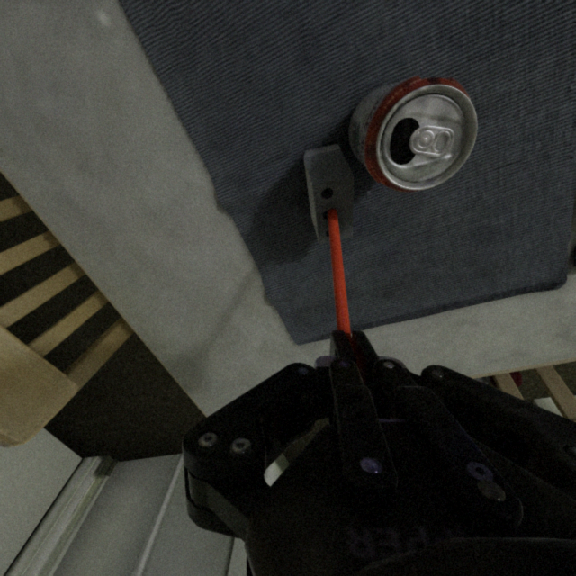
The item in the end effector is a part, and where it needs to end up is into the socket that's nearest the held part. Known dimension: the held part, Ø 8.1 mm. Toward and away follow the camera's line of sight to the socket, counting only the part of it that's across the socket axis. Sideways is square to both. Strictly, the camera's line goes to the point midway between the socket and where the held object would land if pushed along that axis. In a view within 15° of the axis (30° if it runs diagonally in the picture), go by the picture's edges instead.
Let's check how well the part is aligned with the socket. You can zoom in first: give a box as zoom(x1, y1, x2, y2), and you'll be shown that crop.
zoom(280, 150, 380, 250)
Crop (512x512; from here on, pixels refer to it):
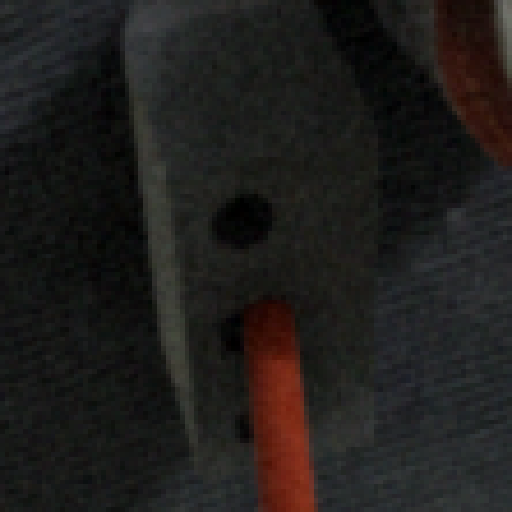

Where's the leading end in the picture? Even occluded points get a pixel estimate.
x=268, y=315

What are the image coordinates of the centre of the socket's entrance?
x=250, y=331

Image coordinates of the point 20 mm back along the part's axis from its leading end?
x=276, y=400

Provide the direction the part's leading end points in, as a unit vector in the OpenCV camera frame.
[0.02, -0.82, 0.57]

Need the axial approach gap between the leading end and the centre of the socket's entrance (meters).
0.0007

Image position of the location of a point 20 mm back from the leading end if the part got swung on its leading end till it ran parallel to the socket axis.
x=297, y=396

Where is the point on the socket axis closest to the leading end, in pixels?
x=251, y=333

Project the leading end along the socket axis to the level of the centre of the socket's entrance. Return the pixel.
x=267, y=312

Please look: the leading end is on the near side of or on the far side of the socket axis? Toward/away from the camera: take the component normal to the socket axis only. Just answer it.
Near side

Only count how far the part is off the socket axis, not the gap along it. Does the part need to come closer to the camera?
No.

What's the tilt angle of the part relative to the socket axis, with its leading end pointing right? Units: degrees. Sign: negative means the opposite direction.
9
